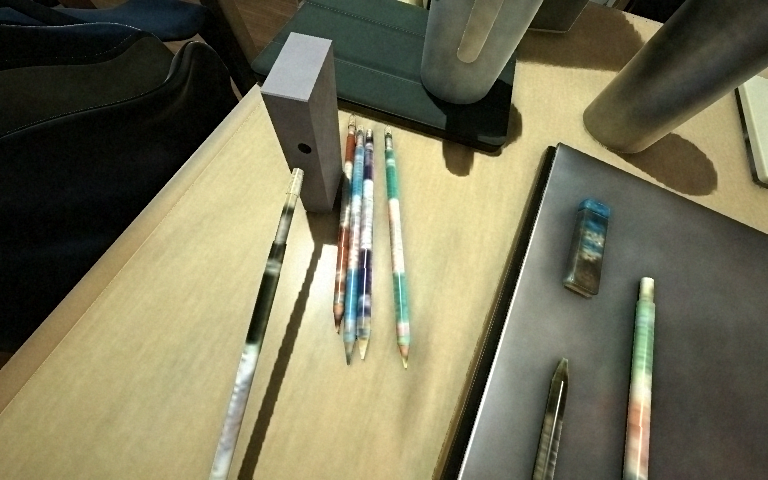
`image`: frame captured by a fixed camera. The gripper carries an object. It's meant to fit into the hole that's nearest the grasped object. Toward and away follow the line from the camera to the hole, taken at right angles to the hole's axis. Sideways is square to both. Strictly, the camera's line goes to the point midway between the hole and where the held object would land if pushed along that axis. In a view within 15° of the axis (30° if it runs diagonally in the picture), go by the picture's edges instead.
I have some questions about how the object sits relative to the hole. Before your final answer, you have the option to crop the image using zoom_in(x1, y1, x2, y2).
zoom_in(250, 130, 350, 230)
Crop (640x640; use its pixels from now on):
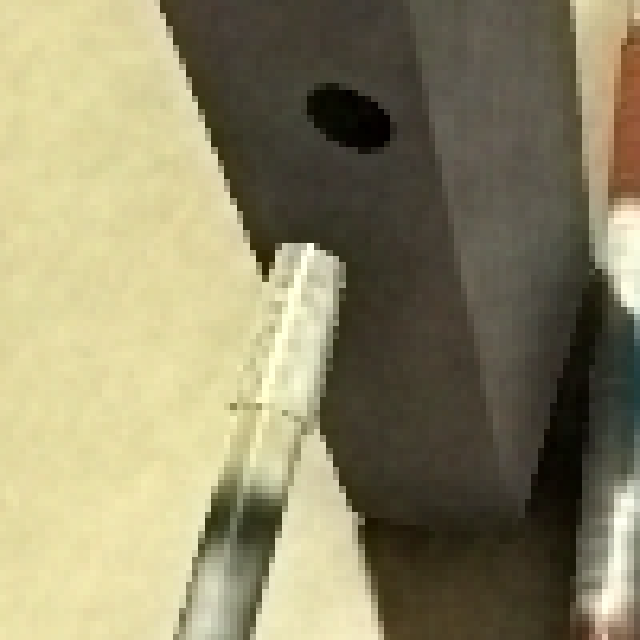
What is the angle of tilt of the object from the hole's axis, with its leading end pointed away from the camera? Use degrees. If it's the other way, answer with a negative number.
-12
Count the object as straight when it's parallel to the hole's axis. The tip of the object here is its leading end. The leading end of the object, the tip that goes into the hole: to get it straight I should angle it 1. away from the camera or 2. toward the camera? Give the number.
1
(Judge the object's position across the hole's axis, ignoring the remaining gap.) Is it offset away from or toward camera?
Away
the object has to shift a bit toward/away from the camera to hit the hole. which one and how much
toward, 9.5 mm
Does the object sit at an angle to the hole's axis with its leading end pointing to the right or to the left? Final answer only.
left
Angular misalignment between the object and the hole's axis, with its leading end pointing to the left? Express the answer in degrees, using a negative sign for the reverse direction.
5
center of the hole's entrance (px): x=349, y=118
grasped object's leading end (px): x=313, y=253
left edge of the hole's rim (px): x=304, y=98
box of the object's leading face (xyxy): [280, 237, 347, 269]
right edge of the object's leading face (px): x=347, y=265
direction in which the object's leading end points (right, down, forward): [0.17, -0.97, 0.19]
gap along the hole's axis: 7.3 mm
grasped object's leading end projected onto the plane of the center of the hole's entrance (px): x=337, y=188
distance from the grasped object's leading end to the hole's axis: 9.5 mm
